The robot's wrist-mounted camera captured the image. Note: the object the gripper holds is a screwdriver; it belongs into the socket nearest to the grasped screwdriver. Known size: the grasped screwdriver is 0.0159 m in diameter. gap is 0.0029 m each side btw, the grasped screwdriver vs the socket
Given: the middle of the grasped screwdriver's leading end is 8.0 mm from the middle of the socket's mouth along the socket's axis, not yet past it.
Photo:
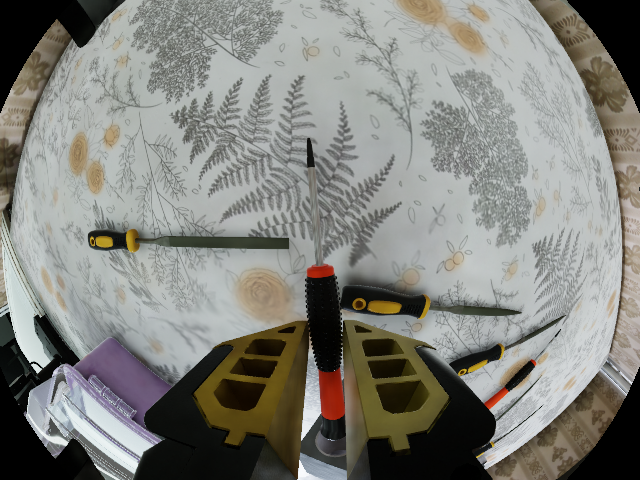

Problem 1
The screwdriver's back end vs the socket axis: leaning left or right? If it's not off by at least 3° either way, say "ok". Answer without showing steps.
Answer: ok
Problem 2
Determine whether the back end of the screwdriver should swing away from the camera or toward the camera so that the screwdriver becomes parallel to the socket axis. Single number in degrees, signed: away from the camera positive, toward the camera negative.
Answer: -9
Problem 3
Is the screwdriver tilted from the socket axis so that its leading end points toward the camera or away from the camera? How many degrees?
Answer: Toward, 9°
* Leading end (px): (335,430)
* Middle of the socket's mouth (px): (336,439)
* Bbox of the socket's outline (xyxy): [317, 424, 355, 455]
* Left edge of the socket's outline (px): (317,442)
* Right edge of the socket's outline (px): (355,436)
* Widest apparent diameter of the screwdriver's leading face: 29 px
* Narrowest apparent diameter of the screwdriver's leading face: 20 px
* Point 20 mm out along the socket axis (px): (333,423)
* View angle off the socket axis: 27°
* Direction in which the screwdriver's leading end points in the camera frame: [0.09, 0.99, 0.09]
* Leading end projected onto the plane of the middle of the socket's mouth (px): (336,437)
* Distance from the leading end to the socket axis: 1.9 mm
